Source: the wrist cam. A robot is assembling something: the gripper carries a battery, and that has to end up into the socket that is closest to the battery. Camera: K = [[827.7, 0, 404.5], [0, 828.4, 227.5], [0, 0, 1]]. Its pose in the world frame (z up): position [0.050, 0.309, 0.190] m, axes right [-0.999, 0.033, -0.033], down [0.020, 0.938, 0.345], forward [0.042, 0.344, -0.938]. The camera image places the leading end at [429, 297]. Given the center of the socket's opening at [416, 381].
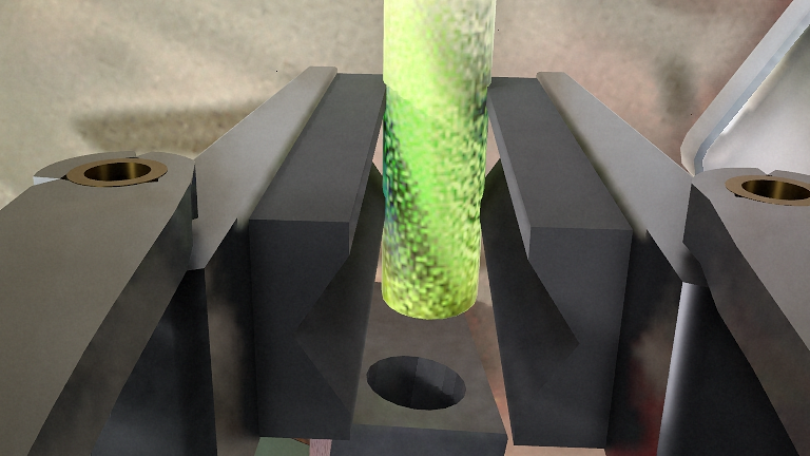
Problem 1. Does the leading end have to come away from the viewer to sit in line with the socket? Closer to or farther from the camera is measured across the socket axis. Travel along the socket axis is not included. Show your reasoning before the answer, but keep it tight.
Leading end at [429, 297], socket at [416, 381]
Gap along the axis ≈ 18.3 mm
Pushed straight in, it lands at [412, 398]
Its miss has a component of 17.4 px toward the viewer
Scale that way ≈ 3.18 px/mm
Offset = 17.4 / 3.18 = 5.5 mm
So: yes

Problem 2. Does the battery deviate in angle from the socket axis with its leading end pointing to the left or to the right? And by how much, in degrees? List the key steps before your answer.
Leading end at [429, 297]
30 mm back along its center line: [435, 109]
If it were straight, that would be at [461, 107]
The difference has a component of 24.6 px to the left
At about 7.1 px/mm, that's 24.6 / 7.1 = 3.5 mm
Its tail end leans asin(3.5 / 30) = 7° that way, so its leading end points to the right
So: right, 7°

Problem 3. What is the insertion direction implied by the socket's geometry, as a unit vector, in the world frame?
[0.17, 0.98, 0.00]

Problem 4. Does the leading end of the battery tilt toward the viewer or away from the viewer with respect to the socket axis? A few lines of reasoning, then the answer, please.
If it were straight, the battery would be seen about 65° from end-on
It's seen about 61° from end-on
Its tail end leans 65 - 61 = 4° toward the viewer, so its leading end points away from the viewer
So: away

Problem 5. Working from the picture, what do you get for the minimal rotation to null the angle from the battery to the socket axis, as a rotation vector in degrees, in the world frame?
[4, -1, -7]

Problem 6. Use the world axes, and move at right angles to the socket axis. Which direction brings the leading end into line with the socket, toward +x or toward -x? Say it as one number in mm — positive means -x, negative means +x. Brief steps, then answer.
Move to the right ≈ 0.2 mm, along [-0.98, 0.17, 0.07]
Move away from the viewer ≈ 5.5 mm, along [-0.07, 0.01, -1.00]
x: 0.2 × -0.98 + 5.5 × -0.07 = -0.6 mm
So: 0.6

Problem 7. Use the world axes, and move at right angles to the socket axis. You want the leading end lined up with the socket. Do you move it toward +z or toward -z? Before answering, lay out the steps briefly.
Move to the right ≈ 0.2 mm, along [-0.98, 0.17, 0.07]
Move away from the viewer ≈ 5.5 mm, along [-0.07, 0.01, -1.00]
z: 0.2 × 0.07 + 5.5 × -1.0 = -5.5 mm
So: -z

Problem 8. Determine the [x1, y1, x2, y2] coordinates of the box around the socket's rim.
[366, 355, 466, 410]

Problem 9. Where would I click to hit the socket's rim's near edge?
[411, 408]

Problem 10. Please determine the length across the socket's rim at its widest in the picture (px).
101 px

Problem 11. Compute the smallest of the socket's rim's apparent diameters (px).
52 px

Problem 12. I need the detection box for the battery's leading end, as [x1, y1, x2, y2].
[381, 274, 477, 322]

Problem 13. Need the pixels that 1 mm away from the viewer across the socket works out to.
3.1

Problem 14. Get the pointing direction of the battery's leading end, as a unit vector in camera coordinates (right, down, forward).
[-0.02, 0.91, 0.42]

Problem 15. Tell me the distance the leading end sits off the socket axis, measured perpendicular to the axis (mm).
5.5 mm
